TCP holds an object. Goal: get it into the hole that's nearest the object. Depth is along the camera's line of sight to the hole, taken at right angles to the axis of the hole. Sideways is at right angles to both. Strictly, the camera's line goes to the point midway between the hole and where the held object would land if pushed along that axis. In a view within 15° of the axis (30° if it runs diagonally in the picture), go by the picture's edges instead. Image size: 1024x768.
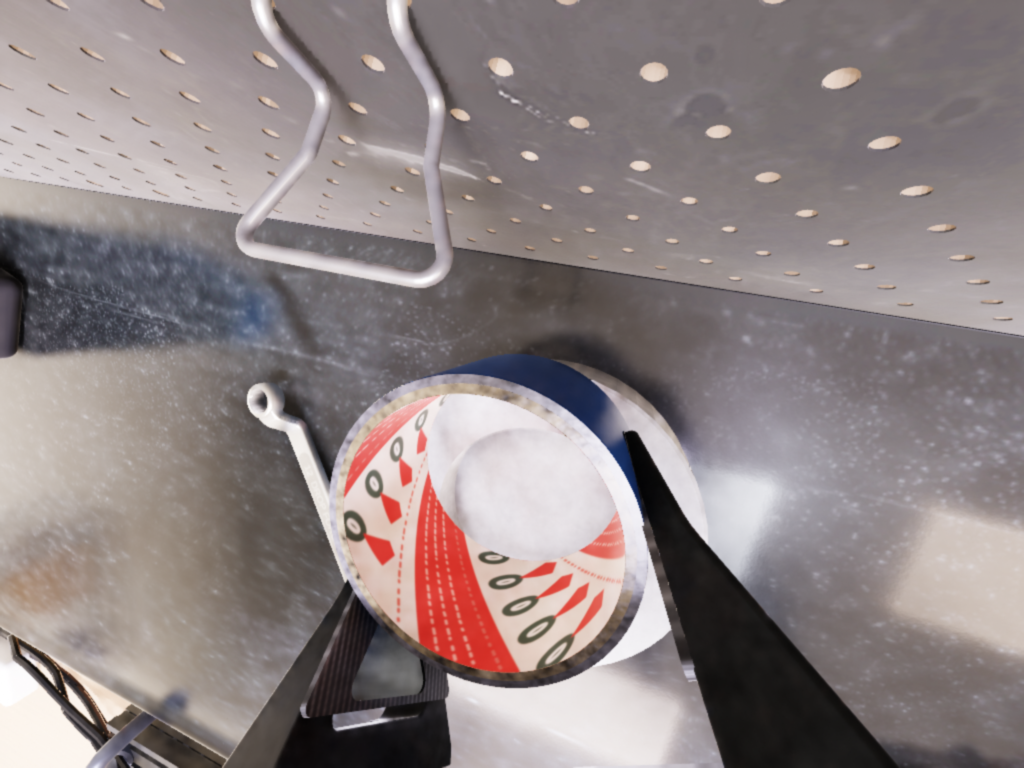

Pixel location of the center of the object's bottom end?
(518, 467)
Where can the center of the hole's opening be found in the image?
(531, 526)
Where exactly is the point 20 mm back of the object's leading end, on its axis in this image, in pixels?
(503, 491)
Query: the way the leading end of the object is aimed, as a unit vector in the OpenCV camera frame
[0.27, -0.17, 0.95]
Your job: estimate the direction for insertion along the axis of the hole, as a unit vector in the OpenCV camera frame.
[0.28, -0.17, 0.95]
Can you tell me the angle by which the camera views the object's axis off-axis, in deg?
26
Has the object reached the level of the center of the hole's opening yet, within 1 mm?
No
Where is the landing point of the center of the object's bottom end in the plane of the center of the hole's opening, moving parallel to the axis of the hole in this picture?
(527, 454)
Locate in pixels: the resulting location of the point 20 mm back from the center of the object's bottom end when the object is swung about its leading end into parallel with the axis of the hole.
(502, 491)
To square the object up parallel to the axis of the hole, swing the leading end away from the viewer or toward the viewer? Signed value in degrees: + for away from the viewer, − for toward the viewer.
0
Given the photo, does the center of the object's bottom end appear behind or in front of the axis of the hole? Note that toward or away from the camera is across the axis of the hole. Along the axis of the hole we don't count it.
In front
